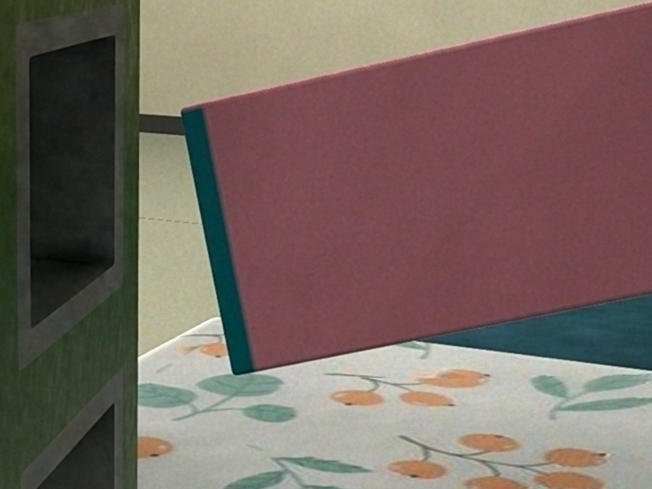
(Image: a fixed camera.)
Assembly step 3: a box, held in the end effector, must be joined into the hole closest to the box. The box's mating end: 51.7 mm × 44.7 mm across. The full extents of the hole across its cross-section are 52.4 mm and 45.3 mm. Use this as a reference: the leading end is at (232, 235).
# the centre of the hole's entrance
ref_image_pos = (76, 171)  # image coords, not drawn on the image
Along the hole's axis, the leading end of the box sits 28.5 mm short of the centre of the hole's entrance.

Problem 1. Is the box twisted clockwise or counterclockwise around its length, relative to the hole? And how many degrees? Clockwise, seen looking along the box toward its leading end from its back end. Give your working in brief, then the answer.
Across its leading end, its midline runs from (206, 112) to (258, 358)
Matched to the hole, that would run from (202, 113) to (261, 354)
So it's rolled about 8° clockwise
=> clockwise, 8°
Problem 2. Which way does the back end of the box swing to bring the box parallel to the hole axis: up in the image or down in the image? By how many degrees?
down, 15°
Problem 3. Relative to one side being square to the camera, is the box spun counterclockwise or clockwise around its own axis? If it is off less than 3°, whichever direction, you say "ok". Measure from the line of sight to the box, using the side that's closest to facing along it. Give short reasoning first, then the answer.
Across its leading end, its midline runs from (206, 112) to (258, 358)
Square to the camera, that would run from (206, 112) to (258, 358)
So it's rolled about 0°
=> ok
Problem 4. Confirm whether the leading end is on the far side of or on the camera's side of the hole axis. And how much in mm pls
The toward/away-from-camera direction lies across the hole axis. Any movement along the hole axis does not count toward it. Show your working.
Leading end at (232, 235), hole at (76, 171)
Gap along the axis ≈ 28.5 mm
Pushed straight in, it lands at (77, 226)
Its miss has a component of 4.5 px away from the camera
Scale that way ≈ 1.59 px/mm
Offset = 4.5 / 1.59 = 2.8 mm
=> far side, 2.8 mm
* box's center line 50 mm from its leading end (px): (512, 176)
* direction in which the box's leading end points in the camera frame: [-0.96, 0.20, 0.19]
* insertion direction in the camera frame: [-0.98, -0.06, 0.18]
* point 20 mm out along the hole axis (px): (185, 176)
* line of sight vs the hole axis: 73°
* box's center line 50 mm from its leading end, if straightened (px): (517, 251)
